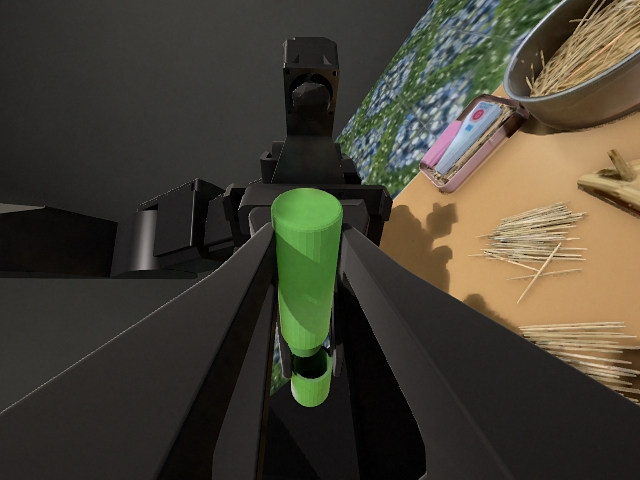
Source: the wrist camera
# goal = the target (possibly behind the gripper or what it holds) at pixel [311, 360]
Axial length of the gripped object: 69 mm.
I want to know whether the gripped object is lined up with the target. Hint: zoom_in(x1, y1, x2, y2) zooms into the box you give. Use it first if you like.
zoom_in(220, 230, 390, 400)
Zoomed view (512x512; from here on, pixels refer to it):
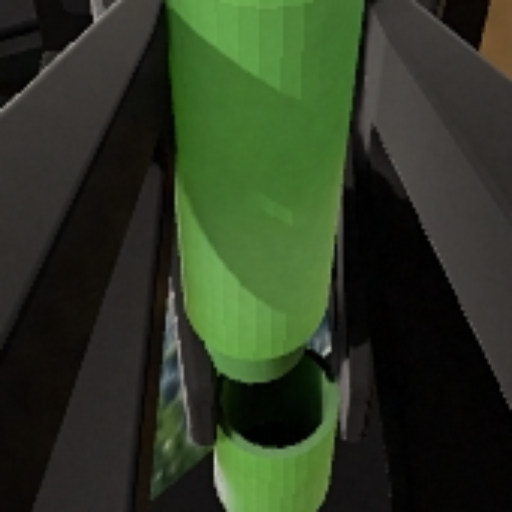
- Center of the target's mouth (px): (275, 394)
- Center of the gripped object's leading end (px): (255, 332)
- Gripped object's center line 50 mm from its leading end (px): (259, 77)
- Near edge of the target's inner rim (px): (274, 449)
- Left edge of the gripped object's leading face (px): (202, 331)
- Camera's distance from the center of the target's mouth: 13.8 cm
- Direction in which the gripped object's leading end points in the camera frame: [-0.04, 0.75, 0.66]
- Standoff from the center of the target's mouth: 13.4 mm
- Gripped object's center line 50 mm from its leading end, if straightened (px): (259, 55)
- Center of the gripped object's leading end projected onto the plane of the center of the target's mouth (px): (254, 384)
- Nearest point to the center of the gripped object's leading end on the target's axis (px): (277, 342)
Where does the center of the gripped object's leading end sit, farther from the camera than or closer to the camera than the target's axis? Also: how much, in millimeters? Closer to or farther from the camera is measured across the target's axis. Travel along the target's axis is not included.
Farther, 1.5 mm
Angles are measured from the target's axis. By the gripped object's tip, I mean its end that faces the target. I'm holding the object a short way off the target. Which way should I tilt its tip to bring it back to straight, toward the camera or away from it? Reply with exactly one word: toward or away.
toward
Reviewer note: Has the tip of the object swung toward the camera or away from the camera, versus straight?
The tip has swung 4° away from the camera.
